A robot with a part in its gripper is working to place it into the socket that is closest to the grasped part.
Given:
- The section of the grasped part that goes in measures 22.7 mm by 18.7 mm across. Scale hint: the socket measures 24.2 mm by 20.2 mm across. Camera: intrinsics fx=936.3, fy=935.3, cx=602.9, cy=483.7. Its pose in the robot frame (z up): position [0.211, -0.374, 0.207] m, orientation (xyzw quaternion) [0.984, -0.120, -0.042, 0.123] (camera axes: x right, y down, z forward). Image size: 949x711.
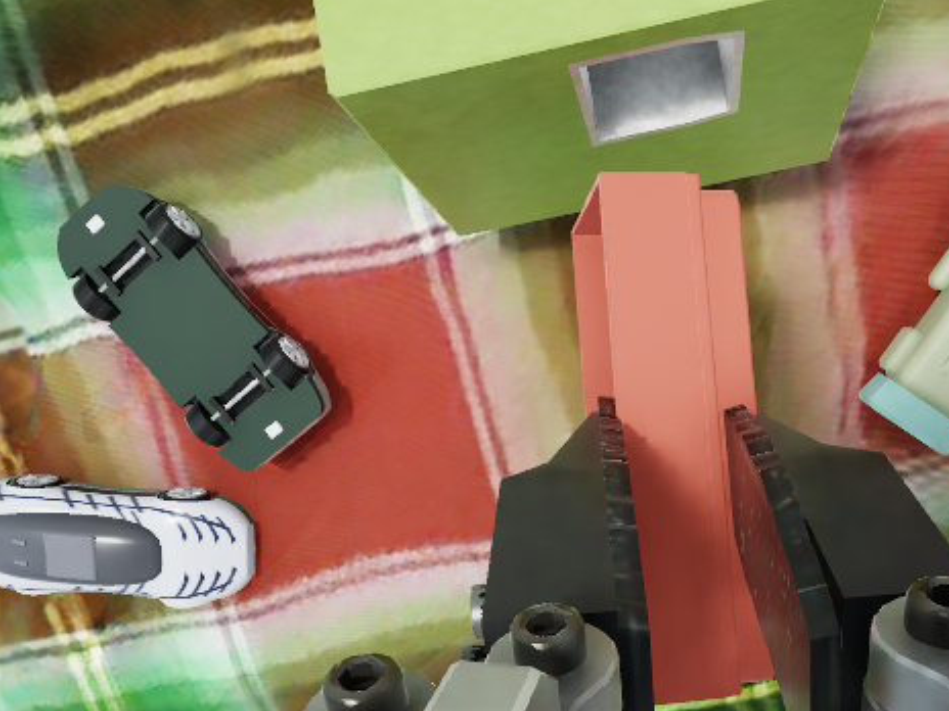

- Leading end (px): (650, 204)
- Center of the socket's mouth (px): (660, 92)
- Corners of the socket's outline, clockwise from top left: (578, 67), (735, 32), (729, 113), (599, 141)
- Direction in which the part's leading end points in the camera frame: [-0.07, -1.00, 0.06]
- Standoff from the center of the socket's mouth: 0.0153 m
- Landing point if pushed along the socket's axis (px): (631, 97)
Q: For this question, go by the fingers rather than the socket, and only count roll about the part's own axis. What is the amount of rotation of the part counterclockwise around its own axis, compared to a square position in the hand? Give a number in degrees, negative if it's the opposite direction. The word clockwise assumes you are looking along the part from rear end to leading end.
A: -11
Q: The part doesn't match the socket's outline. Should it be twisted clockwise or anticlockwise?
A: anticlockwise
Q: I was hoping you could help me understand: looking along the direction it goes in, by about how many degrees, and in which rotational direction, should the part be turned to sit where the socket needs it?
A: 17° counterclockwise
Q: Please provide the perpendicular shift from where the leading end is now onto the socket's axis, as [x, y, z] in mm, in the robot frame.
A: [4.2, -0.3, -0.3]
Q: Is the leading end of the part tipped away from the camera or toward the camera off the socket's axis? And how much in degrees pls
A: Away, 1°
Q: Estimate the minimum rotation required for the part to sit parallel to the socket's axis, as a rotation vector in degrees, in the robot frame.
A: [1, 1, 5]
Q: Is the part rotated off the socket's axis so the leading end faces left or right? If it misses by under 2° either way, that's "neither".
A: Right
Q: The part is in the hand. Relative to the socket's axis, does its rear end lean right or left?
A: Left
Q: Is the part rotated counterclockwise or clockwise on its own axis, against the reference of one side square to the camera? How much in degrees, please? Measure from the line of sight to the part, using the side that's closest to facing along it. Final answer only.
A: Clockwise, 15°
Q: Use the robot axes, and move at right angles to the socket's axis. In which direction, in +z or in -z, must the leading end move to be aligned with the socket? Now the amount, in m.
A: -z, 0.0003 m
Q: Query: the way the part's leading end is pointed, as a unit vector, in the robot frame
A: [0.15, 0.94, -0.30]
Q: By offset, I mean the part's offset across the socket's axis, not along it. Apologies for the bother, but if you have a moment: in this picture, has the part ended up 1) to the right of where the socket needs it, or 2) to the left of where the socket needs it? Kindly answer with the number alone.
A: 2
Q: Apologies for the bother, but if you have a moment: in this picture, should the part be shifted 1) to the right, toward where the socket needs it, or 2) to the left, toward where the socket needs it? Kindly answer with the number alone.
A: 1
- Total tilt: 6°
